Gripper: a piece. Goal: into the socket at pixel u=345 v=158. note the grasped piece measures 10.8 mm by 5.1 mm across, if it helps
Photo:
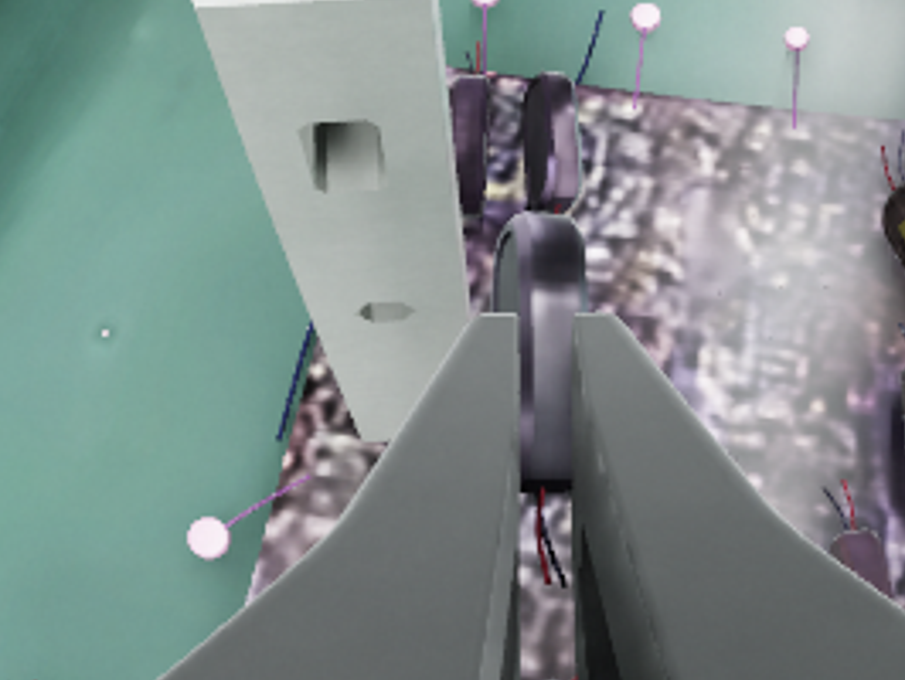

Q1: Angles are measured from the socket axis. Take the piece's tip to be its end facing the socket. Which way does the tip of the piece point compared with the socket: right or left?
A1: Right
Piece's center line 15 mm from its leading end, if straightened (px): (559, 401)
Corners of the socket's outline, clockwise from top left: (295, 124), (377, 119), (390, 189), (316, 193)
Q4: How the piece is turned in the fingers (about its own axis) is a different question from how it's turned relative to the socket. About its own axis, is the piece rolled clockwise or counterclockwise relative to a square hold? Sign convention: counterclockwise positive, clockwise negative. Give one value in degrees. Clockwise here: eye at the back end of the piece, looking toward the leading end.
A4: -14
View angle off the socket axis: 62 deg
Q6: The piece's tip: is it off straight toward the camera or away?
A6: Toward, by 5°.
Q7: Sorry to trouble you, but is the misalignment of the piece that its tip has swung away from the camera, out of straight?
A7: No
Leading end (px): (536, 219)
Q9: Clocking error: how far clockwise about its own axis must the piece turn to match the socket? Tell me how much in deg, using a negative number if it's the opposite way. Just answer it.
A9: -14
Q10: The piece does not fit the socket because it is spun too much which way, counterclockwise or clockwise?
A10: clockwise
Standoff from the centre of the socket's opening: 6.8 mm
